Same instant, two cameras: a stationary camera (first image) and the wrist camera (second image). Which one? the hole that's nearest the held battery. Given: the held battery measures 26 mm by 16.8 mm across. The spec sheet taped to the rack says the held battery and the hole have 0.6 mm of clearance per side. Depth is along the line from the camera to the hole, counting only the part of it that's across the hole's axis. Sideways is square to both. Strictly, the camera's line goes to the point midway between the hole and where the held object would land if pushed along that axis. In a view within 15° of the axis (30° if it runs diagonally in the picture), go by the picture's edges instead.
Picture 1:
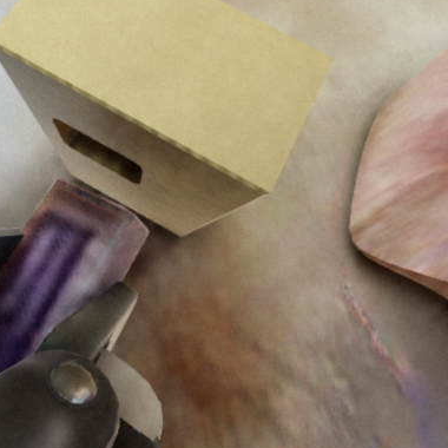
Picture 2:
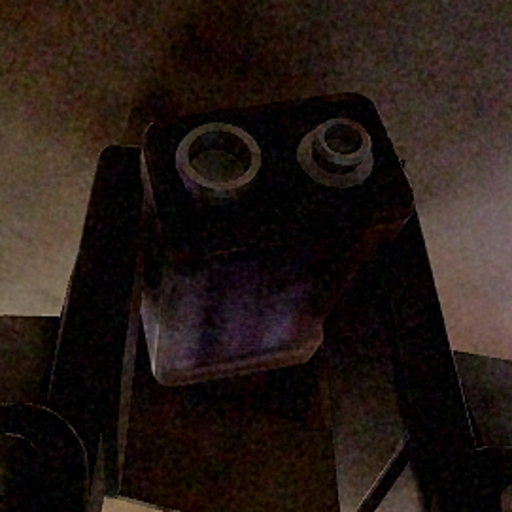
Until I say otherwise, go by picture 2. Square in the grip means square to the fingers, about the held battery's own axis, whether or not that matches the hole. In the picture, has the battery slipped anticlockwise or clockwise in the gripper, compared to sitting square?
anticlockwise
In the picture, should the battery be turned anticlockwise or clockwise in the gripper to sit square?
clockwise
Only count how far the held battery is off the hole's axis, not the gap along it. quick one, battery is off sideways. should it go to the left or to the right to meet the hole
to the right
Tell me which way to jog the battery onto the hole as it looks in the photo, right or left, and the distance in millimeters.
Right, 9 millimeters
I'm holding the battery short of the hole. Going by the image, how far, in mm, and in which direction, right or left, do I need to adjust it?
9 mm, right
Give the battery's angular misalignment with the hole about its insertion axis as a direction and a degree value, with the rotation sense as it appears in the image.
anticlockwise 24.5 deg
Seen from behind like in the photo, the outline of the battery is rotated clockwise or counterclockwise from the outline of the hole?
counterclockwise
